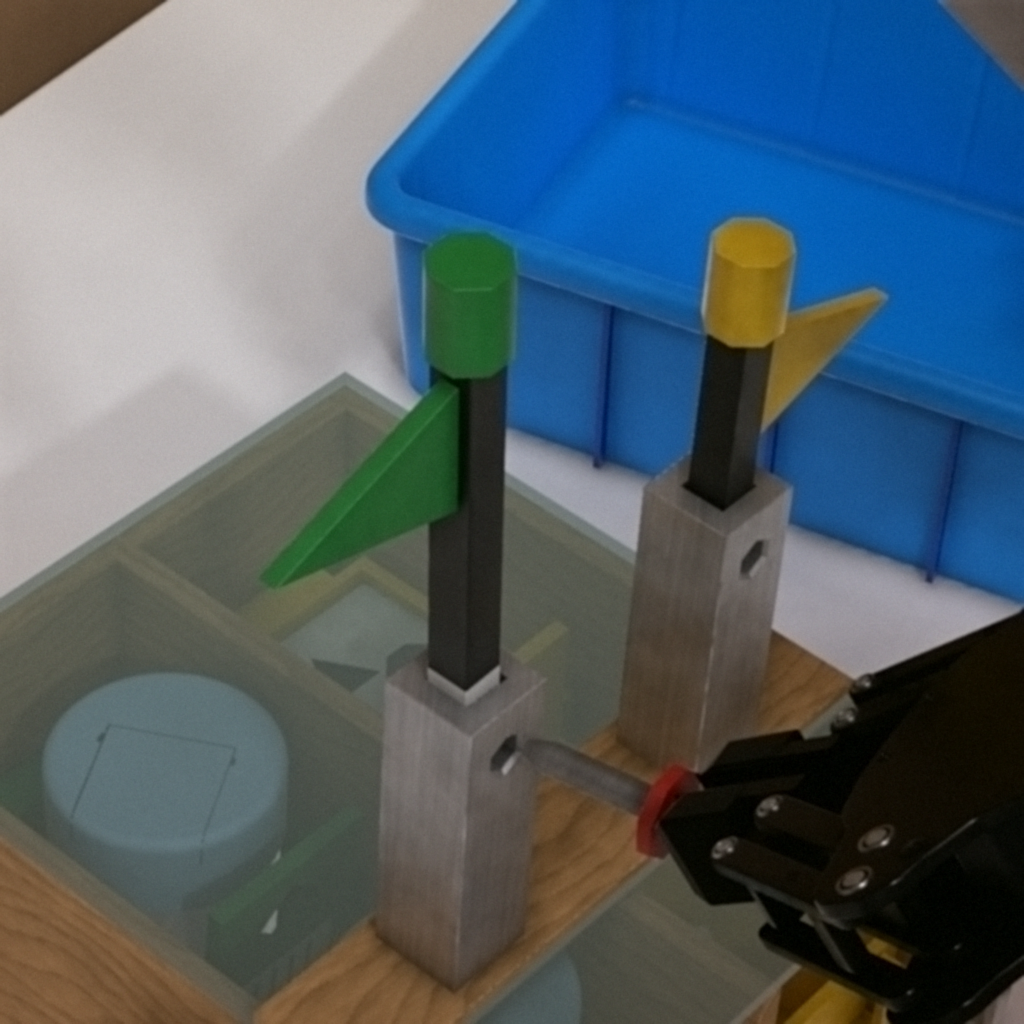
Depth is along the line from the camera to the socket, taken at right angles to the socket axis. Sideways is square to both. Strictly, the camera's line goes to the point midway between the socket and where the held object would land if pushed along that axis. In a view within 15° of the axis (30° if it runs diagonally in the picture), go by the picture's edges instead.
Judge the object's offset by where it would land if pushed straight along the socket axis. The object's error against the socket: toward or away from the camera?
Toward
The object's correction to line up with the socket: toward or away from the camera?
Away
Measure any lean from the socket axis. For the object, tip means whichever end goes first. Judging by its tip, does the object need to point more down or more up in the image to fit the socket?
up
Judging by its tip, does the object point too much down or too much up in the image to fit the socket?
down
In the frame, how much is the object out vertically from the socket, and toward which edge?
3.2 mm, toward the top edge
